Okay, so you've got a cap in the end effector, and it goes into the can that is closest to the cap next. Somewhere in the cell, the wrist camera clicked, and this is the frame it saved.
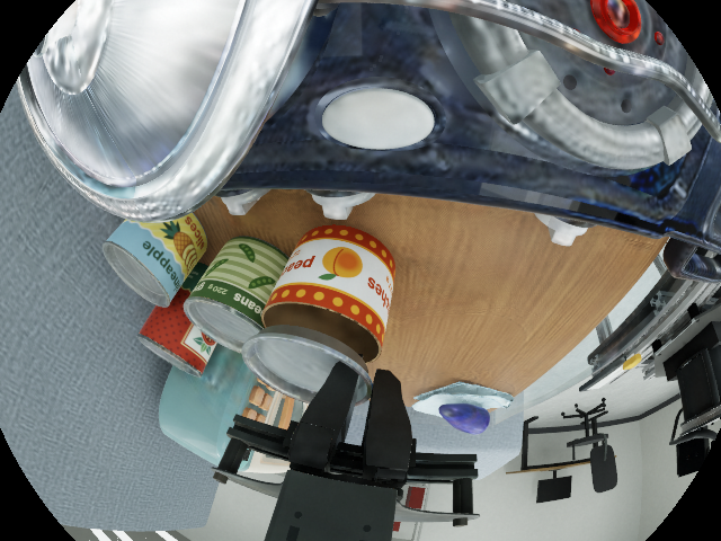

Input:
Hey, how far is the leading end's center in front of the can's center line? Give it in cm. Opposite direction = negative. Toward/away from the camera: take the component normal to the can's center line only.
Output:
-0.08
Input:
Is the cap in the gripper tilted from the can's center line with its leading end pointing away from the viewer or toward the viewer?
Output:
away
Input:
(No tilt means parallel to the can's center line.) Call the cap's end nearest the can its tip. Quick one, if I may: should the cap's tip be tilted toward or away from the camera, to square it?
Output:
Toward
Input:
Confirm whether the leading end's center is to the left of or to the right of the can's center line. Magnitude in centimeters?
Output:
0.08 cm left
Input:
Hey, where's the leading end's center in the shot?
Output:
(309, 363)
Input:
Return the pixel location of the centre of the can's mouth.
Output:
(319, 338)
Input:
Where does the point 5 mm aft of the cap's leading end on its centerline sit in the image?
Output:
(306, 371)
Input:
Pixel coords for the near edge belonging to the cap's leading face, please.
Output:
(320, 331)
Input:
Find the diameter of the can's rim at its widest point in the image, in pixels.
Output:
120
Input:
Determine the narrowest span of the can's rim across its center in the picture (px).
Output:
50
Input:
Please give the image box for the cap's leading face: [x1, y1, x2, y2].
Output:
[254, 324, 369, 391]
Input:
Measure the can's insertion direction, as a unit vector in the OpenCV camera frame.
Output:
[0.21, -0.73, 0.65]
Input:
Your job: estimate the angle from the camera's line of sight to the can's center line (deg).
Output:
66
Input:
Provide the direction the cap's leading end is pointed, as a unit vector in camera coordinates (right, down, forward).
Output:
[0.18, -0.62, 0.76]
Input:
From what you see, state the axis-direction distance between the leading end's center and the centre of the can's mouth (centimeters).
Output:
1.45
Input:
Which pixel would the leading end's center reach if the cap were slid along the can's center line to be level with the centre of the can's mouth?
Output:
(318, 339)
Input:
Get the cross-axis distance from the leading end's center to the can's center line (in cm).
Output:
0.11
